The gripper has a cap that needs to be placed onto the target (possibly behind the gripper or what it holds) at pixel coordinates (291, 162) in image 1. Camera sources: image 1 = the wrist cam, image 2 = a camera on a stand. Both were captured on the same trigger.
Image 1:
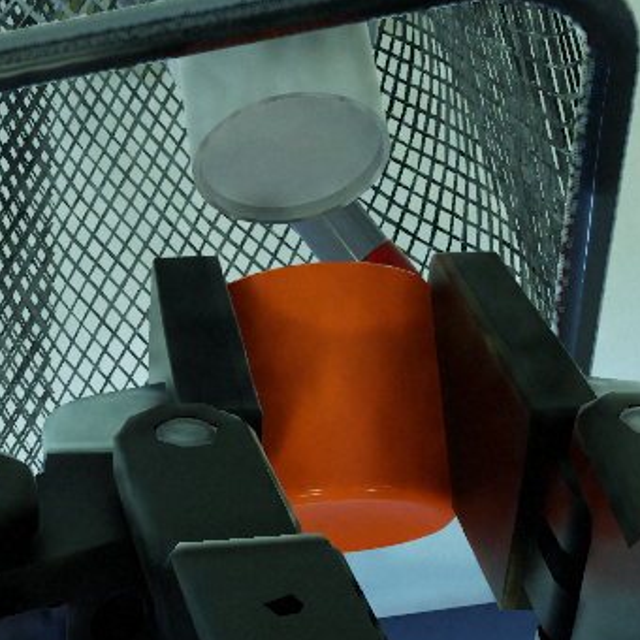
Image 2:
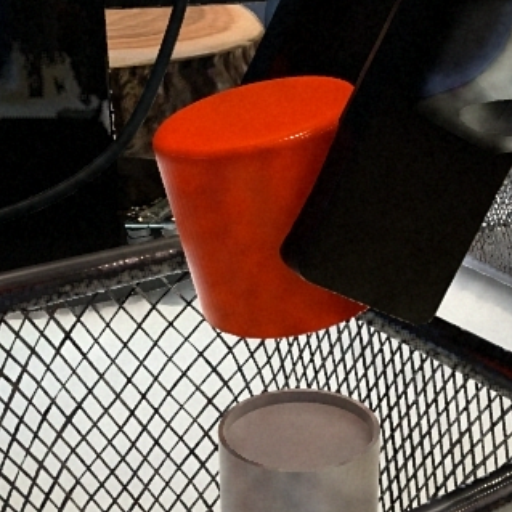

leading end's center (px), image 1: (311, 310)
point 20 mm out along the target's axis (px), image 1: (313, 297)
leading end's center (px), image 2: (299, 286)
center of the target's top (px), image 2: (299, 426)
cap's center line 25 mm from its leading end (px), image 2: (255, 112)
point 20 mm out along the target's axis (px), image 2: (299, 300)
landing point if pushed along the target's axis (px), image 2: (298, 425)
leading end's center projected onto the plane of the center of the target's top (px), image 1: (286, 161)
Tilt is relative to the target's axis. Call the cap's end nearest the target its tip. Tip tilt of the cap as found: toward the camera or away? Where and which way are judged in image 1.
As found, the tip is tilted 13° toward the camera.
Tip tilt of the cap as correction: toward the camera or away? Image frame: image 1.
As correction, the tip should be tilted 13° away from the camera.
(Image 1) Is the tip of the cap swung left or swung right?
It's swung right.
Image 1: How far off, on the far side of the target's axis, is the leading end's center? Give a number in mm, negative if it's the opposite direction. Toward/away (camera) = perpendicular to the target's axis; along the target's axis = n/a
0
